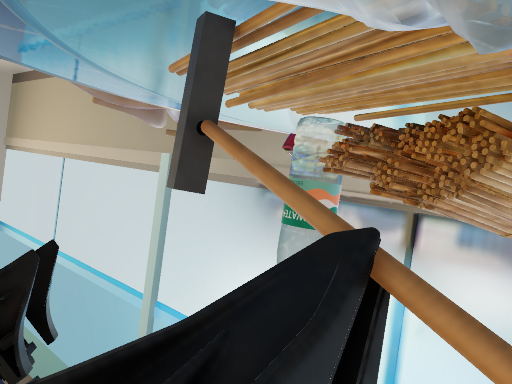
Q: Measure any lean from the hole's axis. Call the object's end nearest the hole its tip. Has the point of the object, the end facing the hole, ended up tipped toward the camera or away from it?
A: Away from it
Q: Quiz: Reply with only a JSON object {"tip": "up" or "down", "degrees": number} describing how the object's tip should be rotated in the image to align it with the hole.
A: {"tip": "down", "degrees": 11.8}
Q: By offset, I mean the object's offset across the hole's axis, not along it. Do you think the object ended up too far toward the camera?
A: No
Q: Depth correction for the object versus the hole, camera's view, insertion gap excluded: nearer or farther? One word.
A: nearer
